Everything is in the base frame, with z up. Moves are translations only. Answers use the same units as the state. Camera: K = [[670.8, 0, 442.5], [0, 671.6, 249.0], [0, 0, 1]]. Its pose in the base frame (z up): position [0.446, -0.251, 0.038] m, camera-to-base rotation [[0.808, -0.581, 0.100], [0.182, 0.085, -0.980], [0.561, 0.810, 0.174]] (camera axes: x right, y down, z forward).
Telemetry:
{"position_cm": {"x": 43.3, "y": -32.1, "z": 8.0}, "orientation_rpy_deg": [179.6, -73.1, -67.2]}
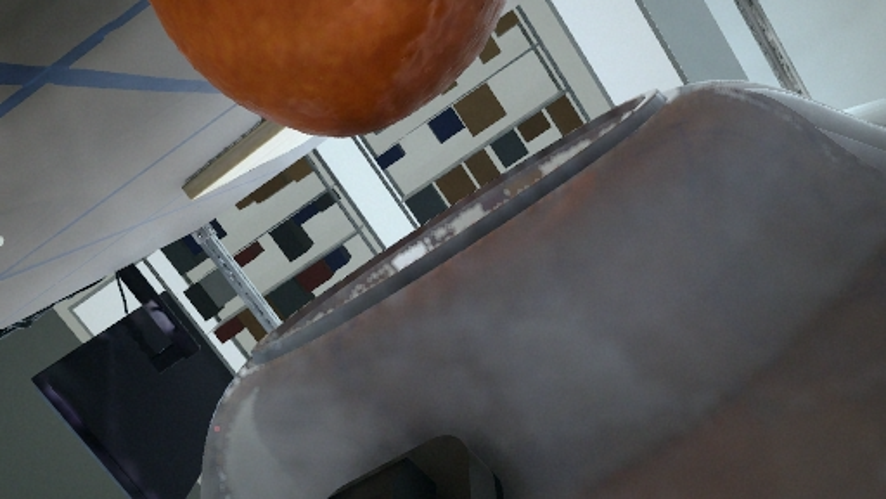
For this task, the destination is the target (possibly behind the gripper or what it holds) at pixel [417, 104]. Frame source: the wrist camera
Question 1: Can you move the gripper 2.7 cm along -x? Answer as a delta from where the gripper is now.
{"x": -2.7, "y": 0.0, "z": 0.0}
